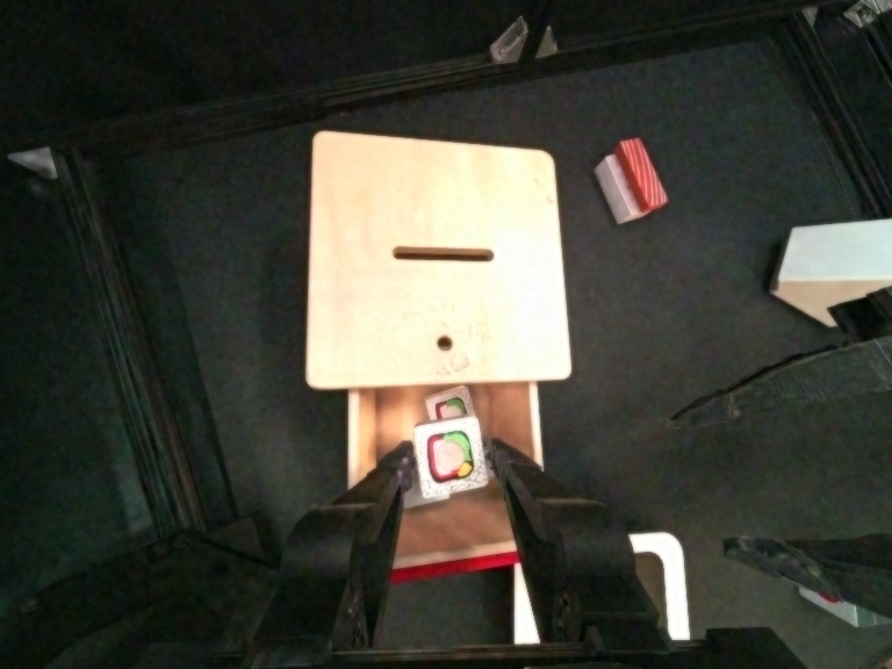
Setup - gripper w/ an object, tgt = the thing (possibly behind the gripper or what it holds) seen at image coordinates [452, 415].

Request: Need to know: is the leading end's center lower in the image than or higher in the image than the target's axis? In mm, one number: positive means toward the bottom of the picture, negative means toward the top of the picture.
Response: 12.5
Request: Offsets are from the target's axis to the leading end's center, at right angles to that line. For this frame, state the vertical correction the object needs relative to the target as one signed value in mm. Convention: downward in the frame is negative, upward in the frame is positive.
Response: +12.5 mm
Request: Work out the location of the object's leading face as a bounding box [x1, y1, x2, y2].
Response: [414, 413, 482, 487]
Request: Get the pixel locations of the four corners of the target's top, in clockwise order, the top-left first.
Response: [425, 400], [467, 386], [480, 429], [437, 445]
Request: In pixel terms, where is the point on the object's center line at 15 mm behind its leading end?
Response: [449, 453]
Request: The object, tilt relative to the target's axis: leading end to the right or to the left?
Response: Right
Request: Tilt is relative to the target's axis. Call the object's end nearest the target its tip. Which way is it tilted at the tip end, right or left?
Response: right
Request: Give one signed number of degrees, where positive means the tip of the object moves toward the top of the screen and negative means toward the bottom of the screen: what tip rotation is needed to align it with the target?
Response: 7
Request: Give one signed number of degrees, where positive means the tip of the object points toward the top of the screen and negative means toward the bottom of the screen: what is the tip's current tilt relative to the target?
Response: -7
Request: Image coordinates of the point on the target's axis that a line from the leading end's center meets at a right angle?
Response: [465, 427]
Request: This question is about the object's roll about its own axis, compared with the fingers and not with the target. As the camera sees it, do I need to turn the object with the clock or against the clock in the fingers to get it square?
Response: with
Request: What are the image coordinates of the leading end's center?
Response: [447, 448]
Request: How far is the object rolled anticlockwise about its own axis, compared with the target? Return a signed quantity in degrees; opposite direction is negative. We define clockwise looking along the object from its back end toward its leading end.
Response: -9
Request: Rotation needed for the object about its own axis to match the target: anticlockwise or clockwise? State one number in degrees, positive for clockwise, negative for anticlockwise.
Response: -9
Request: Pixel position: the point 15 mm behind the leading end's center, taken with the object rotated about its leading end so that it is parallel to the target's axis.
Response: [451, 456]
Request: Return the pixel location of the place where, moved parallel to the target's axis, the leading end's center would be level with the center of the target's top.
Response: [438, 431]
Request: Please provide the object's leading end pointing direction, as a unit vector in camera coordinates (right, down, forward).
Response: [-0.07, 0.24, 0.97]
